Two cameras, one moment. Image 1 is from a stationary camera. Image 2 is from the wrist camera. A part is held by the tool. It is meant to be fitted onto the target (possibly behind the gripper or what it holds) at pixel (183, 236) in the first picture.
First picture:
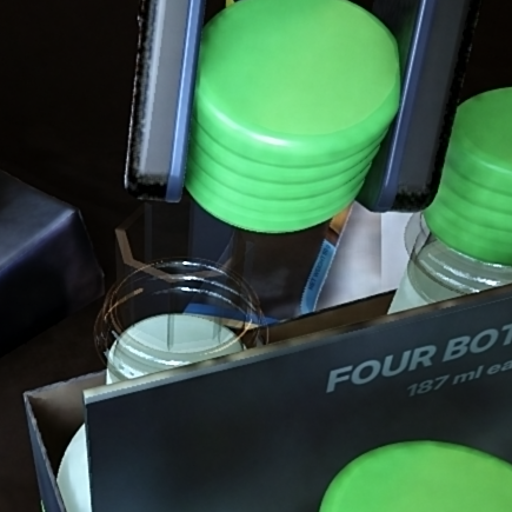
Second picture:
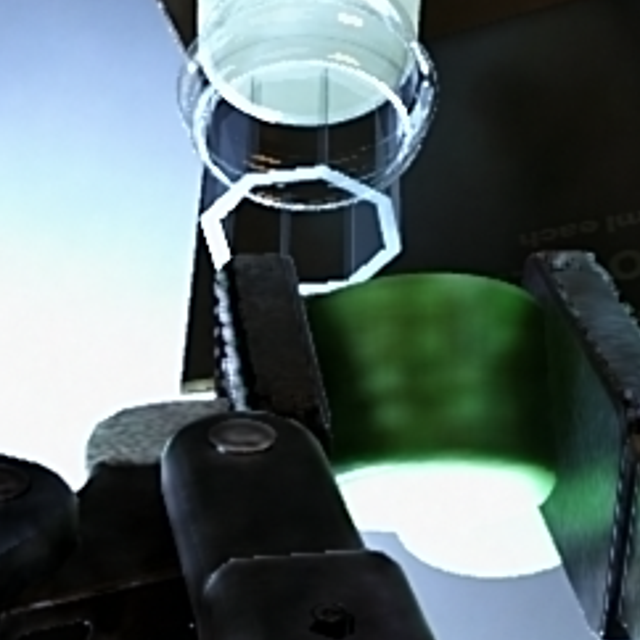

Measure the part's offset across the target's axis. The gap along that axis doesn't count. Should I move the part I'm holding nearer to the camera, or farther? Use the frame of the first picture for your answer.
I should move it nearer.
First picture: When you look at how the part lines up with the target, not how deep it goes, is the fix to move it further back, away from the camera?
No
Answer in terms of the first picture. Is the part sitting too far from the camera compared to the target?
Yes
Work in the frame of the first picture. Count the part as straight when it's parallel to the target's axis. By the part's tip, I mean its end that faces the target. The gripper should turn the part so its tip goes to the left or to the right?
So the tip goes to the right.
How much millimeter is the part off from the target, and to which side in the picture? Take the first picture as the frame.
11 mm to the right
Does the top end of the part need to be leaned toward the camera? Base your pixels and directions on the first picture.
No
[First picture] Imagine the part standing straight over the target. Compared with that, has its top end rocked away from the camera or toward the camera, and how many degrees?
Toward the camera, 16.3 degrees.
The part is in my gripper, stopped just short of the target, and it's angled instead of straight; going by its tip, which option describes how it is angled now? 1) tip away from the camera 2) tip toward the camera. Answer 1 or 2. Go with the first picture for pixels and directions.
1
